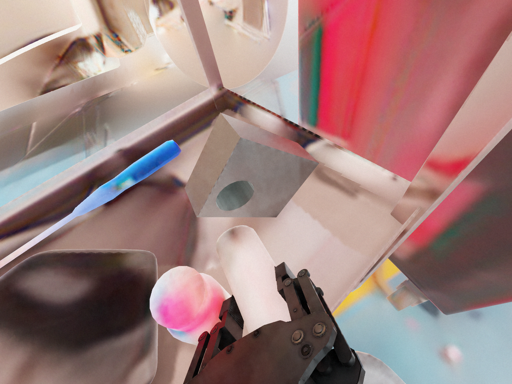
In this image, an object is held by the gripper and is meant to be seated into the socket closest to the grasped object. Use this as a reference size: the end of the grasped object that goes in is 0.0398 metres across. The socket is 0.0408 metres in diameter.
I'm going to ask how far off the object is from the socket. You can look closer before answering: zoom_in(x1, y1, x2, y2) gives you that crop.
zoom_in(110, 124, 370, 384)
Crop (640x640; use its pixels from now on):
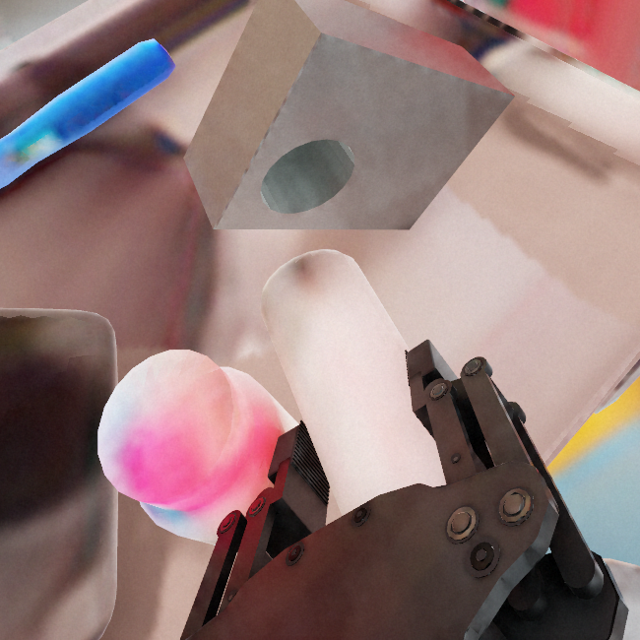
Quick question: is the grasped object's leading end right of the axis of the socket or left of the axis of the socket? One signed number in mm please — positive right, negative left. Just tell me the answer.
-20.2
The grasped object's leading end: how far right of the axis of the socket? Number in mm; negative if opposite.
-20.2
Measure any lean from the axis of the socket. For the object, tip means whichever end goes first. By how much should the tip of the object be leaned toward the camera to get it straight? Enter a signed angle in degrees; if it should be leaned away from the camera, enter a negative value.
6.8°
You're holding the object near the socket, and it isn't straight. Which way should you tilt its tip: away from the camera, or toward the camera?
toward
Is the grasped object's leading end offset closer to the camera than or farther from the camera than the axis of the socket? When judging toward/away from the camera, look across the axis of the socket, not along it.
Farther
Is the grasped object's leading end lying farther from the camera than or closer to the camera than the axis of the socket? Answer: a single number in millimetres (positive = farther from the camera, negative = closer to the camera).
+12.3
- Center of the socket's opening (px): [309, 178]
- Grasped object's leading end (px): [307, 283]
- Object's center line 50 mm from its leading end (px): [367, 402]
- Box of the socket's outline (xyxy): [260, 139, 354, 213]
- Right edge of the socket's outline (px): [354, 153]
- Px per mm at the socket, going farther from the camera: 1.5
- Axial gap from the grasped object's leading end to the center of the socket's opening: 33.6 mm
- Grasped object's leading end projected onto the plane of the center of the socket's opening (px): [274, 218]
